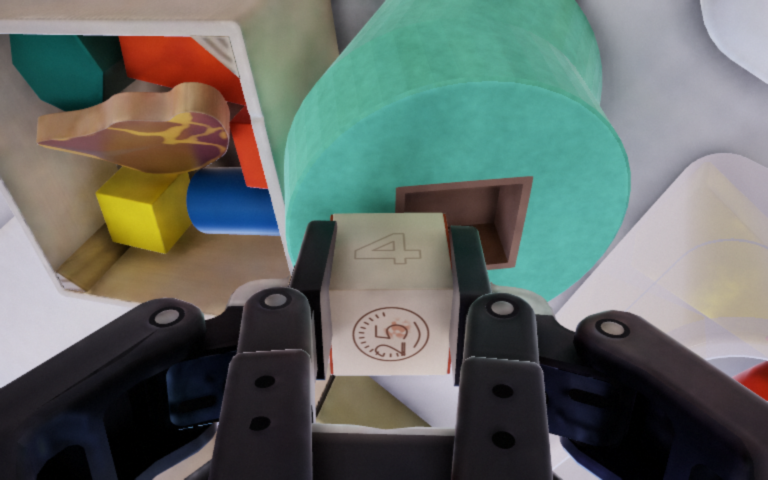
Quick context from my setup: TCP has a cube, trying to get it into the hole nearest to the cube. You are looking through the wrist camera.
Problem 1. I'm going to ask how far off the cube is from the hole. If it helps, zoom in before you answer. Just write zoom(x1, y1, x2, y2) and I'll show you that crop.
zoom(110, 10, 580, 480)
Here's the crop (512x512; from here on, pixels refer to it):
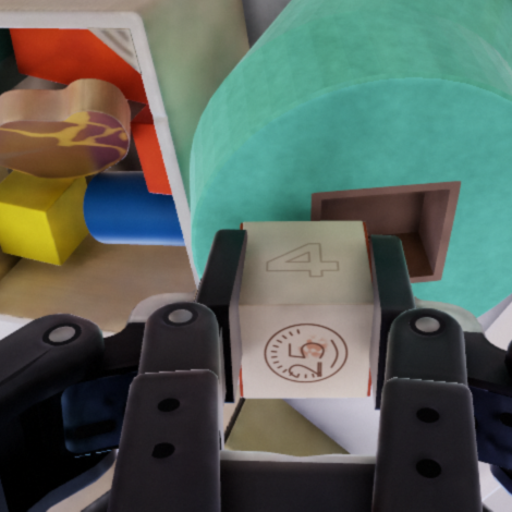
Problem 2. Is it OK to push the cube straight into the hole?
No. Swing the cube's tail end 5° to the right and 9° away from the viewer, pivoting on its leading end. Move the cube 21 mm to the right and 6 mm away from the viewer. Then push it straight in.
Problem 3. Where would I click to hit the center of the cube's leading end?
(302, 267)
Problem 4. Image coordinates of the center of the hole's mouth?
(381, 239)
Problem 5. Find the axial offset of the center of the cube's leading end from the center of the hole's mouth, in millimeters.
9
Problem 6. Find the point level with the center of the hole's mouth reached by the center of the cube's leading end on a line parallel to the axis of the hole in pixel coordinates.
(298, 242)
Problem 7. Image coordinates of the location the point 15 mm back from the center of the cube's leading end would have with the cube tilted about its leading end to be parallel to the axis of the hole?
(310, 314)
